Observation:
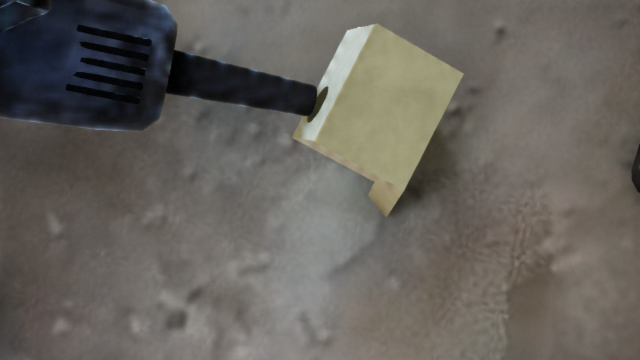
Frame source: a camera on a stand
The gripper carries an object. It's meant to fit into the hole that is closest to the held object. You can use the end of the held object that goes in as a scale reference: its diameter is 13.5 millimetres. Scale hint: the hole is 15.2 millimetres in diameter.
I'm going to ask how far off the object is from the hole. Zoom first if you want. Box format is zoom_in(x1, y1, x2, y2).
zoom_in(190, 10, 350, 170)
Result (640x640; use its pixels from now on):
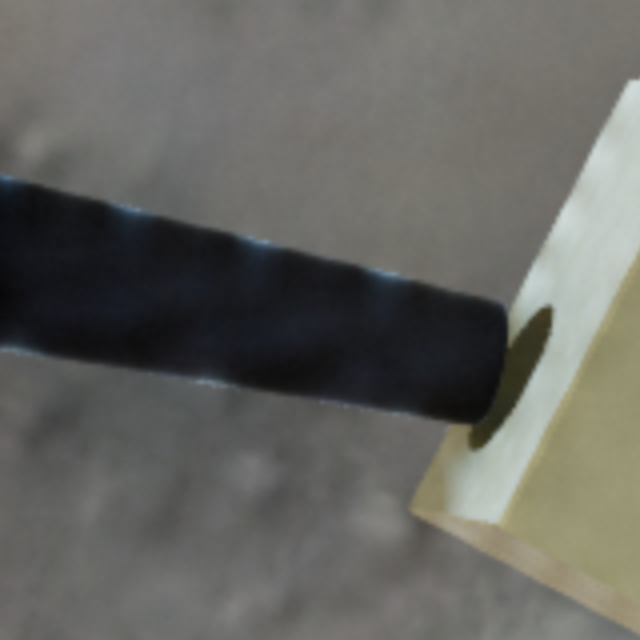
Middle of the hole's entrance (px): (511, 378)
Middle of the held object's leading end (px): (494, 365)
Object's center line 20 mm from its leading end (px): (281, 321)
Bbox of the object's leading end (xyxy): [476, 301, 511, 428]
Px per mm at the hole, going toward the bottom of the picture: 10.9
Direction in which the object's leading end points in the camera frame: [0.96, 0.18, 0.21]
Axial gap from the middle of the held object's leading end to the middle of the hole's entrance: 0.002 m
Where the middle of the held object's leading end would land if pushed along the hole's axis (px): (511, 375)
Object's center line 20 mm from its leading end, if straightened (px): (304, 261)
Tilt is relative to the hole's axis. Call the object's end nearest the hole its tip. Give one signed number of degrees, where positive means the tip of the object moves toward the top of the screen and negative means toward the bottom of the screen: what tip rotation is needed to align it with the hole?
-17
